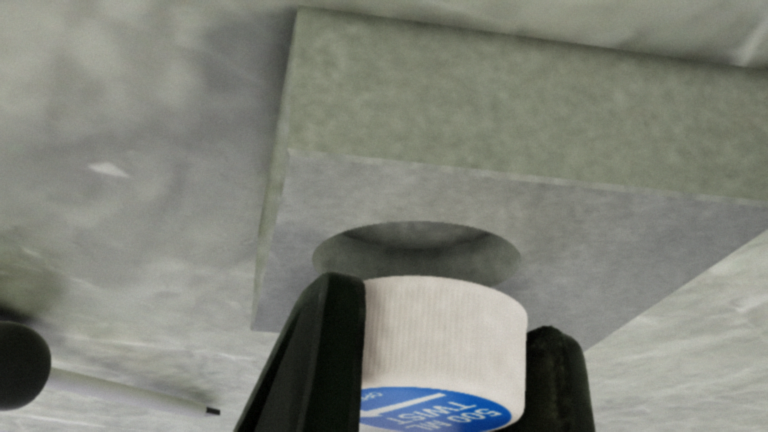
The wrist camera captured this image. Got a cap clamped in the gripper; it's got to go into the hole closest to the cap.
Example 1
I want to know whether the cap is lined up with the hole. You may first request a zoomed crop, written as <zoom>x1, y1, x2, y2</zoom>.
<zoom>270, 62, 640, 432</zoom>
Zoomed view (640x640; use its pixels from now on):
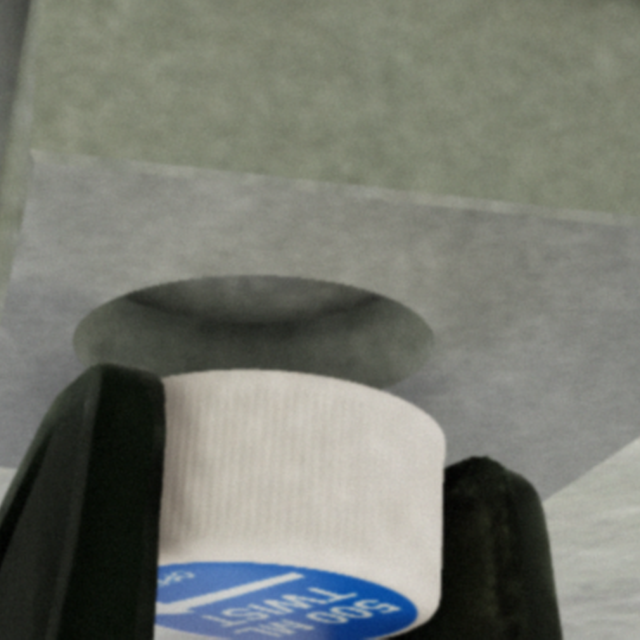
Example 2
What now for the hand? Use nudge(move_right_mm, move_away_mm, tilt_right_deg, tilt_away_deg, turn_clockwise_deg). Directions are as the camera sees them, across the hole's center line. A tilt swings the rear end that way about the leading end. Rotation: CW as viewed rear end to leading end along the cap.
nudge(-1.5, -2.8, 3, 2, 0)
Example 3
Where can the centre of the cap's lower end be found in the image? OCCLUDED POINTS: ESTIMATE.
[270, 436]
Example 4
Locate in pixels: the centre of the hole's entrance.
[252, 349]
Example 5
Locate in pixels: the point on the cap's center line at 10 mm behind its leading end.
[264, 549]
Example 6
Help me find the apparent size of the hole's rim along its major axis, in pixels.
361
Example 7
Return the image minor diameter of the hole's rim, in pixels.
133
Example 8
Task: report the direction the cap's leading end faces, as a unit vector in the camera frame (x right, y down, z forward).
[0.08, -0.89, 0.45]
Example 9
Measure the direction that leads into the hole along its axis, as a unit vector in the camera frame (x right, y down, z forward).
[0.02, -0.91, 0.42]
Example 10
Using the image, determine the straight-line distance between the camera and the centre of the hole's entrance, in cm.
13.3 cm
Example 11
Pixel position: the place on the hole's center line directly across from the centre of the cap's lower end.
[252, 426]
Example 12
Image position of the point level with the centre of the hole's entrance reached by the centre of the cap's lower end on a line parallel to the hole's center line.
[270, 360]
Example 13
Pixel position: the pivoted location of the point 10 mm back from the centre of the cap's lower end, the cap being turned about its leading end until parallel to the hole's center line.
[271, 550]
